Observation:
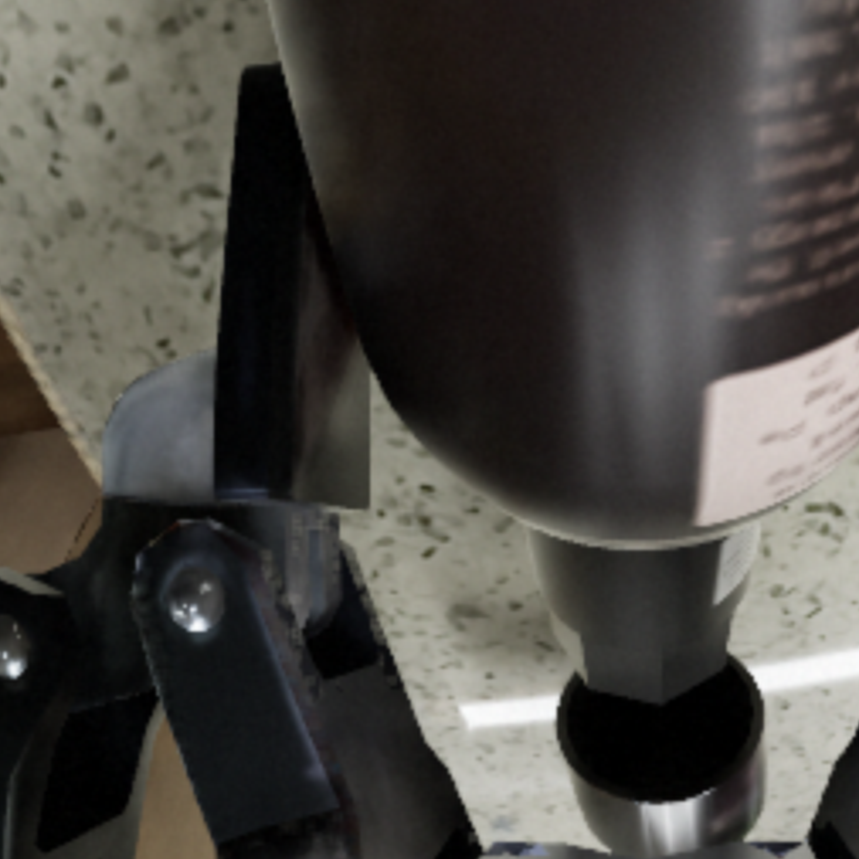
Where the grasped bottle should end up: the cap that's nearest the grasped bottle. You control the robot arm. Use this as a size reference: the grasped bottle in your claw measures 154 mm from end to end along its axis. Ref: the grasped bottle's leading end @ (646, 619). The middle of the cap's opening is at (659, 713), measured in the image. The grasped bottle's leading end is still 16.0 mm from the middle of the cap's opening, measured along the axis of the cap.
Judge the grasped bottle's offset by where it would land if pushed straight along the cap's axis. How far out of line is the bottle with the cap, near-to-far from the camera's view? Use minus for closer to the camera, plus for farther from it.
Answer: +6.6 mm

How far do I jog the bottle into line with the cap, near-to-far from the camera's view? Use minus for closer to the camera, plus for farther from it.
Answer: -6.6 mm

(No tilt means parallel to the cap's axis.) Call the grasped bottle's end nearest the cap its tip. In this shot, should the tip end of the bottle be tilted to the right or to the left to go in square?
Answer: It should be tilted to the right.

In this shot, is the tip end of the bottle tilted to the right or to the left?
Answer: It's tilted to the left.

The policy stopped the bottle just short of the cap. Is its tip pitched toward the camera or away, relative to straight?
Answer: Its tip is pitched away from the camera.
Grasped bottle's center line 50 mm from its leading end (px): (641, 432)
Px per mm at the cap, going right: 6.4
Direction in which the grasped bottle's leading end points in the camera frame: [0.02, 0.69, 0.73]
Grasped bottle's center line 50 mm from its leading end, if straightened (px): (608, 348)
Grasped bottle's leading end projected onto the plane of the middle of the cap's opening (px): (655, 681)
